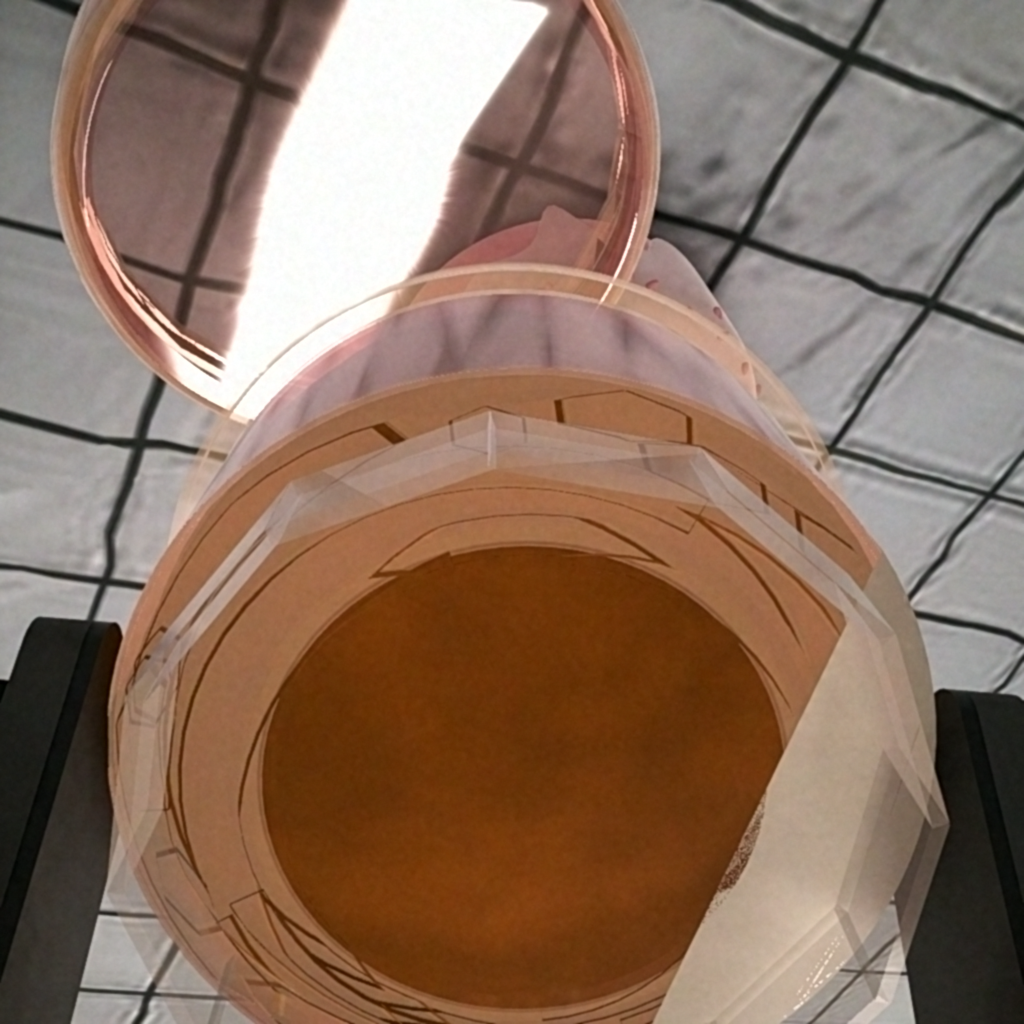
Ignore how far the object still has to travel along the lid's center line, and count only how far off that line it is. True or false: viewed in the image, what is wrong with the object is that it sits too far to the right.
True
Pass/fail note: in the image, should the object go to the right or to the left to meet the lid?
To the left
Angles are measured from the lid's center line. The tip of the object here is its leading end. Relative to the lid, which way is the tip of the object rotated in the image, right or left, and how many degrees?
Right, 5 degrees
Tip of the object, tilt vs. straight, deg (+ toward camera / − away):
-23°
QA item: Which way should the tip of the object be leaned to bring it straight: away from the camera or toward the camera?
The tip should be leaned 23° toward the camera.
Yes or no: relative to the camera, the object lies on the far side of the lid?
Yes
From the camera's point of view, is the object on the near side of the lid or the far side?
The far side.
